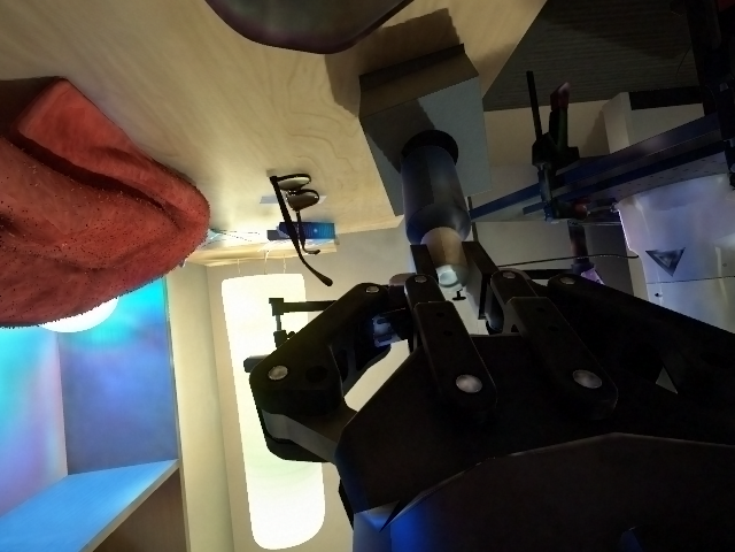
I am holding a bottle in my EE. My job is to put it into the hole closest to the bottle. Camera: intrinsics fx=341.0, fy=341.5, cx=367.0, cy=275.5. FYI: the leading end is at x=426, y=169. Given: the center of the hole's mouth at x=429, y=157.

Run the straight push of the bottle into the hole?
Not yet. Shift the bottle 2.8 mm to the right and 5.9 mm nearer to the camera. Then guide it straight in.
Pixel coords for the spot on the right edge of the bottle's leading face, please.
x=452, y=161
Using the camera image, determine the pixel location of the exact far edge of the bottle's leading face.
x=431, y=190
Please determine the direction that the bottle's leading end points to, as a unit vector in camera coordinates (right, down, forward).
[0.01, -0.71, 0.70]
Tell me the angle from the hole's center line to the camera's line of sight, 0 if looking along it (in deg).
29
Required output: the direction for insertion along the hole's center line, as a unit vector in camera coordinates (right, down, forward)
[0.02, -0.72, 0.69]
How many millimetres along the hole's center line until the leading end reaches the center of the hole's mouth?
3.0 mm
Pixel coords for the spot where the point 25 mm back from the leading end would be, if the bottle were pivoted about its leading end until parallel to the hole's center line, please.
x=430, y=189
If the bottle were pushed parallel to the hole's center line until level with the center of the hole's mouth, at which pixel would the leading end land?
x=426, y=166
